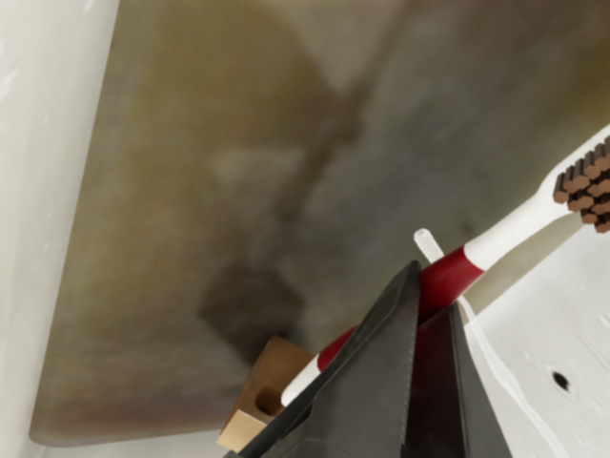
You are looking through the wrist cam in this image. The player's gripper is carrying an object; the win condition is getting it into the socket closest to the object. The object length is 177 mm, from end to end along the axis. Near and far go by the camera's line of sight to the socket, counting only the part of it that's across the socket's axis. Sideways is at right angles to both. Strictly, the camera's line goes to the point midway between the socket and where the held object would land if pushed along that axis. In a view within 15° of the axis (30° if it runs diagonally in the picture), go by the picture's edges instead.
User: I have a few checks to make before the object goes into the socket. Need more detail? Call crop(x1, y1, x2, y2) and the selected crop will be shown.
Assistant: crop(230, 358, 330, 458)
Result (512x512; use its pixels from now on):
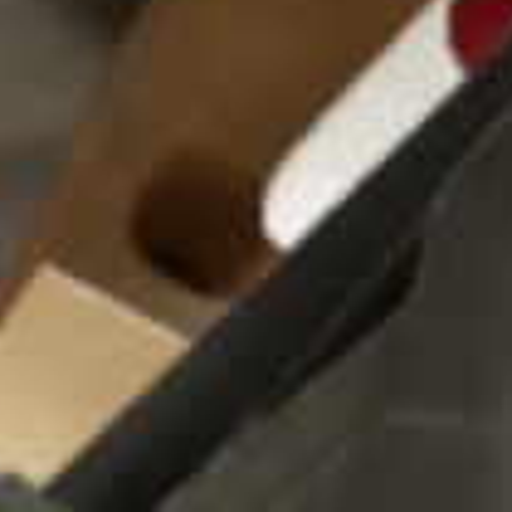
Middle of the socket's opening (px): (206, 223)
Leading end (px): (281, 229)
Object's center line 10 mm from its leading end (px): (339, 185)
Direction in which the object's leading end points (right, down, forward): [-0.51, 0.58, 0.63]
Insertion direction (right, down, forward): [-0.38, 0.66, 0.65]
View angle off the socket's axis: 32 degrees
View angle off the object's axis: 36 degrees
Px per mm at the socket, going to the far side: 10.2
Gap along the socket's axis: 6 mm
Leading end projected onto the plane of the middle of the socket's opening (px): (257, 258)
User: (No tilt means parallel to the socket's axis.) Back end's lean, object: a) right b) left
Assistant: a
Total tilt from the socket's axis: 9 degrees
